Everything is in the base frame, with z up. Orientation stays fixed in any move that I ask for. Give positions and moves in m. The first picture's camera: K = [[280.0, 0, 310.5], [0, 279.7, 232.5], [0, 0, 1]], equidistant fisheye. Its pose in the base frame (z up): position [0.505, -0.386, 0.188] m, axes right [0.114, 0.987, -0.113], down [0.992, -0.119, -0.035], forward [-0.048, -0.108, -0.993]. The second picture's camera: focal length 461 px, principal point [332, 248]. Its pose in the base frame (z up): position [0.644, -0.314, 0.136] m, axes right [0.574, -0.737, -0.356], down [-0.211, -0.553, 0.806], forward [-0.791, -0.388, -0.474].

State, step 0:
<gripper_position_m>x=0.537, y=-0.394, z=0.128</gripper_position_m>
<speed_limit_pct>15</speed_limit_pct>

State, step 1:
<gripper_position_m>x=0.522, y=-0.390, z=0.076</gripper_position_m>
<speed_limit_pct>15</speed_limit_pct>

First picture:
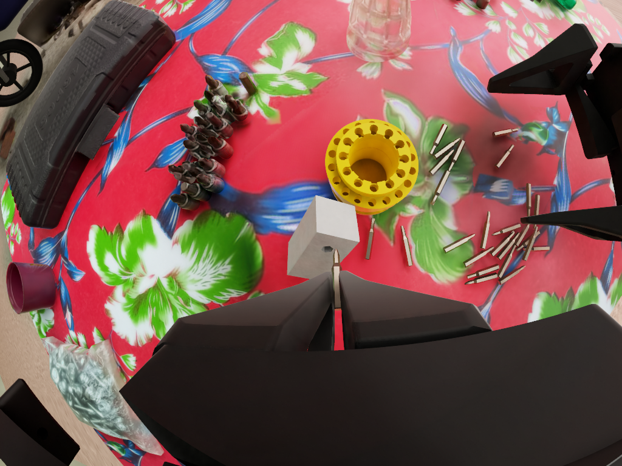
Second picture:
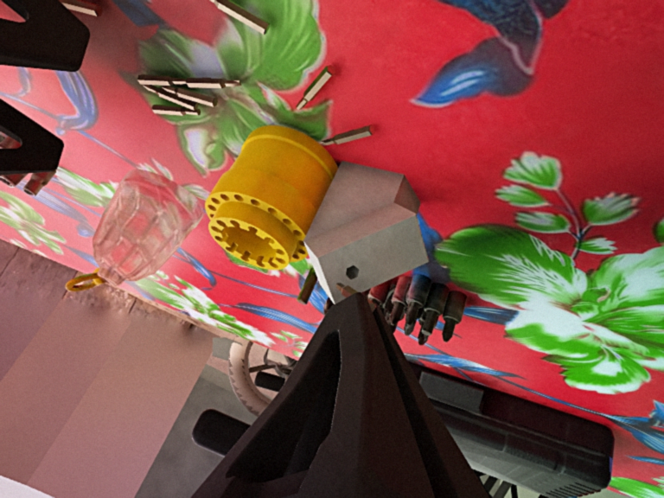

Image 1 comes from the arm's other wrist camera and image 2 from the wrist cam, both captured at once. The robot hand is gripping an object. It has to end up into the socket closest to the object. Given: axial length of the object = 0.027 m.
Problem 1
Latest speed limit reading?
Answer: 15%
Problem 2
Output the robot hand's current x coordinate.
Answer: 0.522 m
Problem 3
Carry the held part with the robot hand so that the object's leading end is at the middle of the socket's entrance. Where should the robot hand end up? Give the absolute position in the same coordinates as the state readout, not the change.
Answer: x=0.522, y=-0.394, z=0.068
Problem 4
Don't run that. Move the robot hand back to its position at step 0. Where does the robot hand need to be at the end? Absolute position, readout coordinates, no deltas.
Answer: x=0.537, y=-0.394, z=0.128
